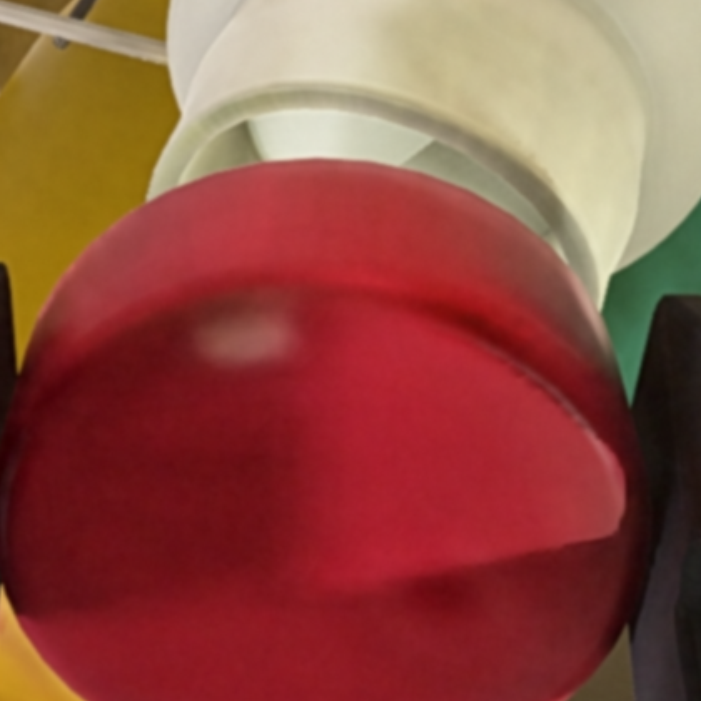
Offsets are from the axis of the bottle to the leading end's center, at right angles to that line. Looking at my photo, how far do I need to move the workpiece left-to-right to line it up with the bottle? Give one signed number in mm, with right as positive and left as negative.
-0.9 mm

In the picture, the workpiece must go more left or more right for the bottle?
More left

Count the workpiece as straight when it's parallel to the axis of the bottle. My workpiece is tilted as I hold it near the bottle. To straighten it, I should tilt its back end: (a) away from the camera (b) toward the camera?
a

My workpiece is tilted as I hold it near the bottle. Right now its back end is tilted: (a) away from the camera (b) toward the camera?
b

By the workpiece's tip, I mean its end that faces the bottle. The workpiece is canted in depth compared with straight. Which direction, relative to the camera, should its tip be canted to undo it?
Toward the camera

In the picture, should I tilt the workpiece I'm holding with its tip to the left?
No

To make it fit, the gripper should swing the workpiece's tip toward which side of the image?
Right
